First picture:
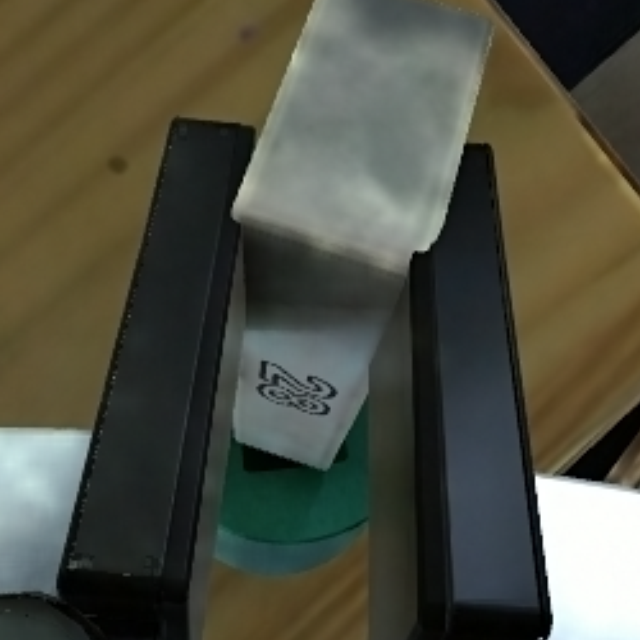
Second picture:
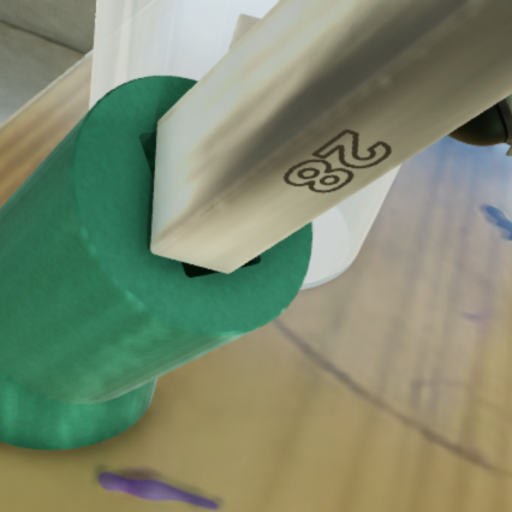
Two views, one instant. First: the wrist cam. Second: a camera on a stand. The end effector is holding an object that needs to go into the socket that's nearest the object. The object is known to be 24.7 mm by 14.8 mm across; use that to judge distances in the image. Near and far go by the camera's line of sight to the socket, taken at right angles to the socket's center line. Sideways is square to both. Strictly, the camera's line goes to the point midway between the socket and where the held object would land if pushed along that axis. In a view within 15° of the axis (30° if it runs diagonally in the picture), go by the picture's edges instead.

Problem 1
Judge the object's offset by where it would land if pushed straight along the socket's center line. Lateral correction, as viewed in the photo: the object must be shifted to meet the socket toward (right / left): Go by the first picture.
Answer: Left
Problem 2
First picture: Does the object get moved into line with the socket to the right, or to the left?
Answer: left
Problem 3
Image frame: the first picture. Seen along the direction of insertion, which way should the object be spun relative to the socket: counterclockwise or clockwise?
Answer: It should be spun counterclockwise.
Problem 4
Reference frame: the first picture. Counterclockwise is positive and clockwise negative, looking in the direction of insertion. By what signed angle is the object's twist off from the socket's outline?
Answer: -24.2°
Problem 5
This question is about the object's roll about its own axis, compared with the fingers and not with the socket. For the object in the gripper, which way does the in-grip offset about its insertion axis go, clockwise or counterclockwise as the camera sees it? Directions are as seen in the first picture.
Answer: clockwise
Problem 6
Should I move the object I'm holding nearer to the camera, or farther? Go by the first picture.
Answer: I should move it nearer.
